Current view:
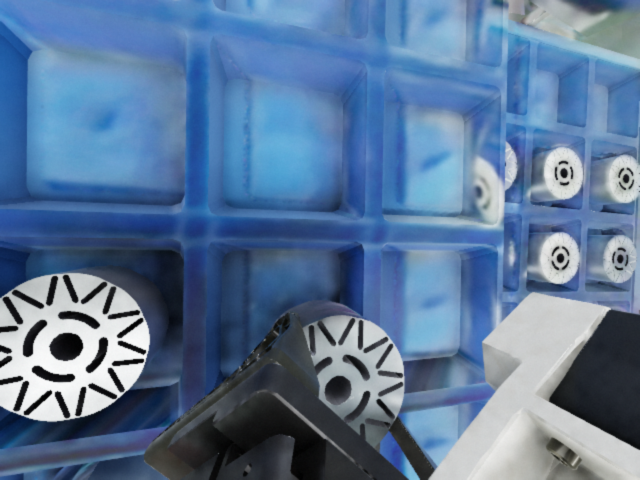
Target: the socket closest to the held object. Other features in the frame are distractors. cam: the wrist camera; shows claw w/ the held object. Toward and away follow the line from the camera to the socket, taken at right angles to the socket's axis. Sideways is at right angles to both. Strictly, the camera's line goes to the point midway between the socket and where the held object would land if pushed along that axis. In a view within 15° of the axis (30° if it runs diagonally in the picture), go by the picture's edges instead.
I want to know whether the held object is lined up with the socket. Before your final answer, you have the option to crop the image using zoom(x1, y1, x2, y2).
zoom(150, 100, 530, 480)
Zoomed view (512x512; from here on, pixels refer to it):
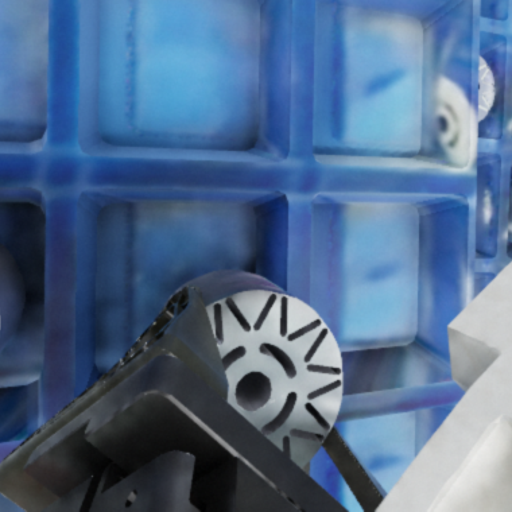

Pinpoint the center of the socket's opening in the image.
[188, 302]

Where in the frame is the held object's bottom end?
[226, 348]

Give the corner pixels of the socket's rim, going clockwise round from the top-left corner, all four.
[77, 187], [289, 190], [285, 400], [73, 429]

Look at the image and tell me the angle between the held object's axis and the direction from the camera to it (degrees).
26°

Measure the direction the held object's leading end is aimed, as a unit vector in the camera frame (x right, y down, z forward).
[-0.25, 0.01, 0.97]

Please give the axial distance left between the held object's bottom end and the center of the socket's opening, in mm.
4.8 mm

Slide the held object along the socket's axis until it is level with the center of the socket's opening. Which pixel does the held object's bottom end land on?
[224, 344]

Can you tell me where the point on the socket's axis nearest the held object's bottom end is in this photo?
[190, 305]

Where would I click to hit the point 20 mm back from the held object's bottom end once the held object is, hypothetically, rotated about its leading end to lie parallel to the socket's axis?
[238, 367]

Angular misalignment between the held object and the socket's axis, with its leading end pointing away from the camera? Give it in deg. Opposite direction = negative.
1

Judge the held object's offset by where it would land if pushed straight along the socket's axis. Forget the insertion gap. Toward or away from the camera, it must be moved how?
Toward the camera
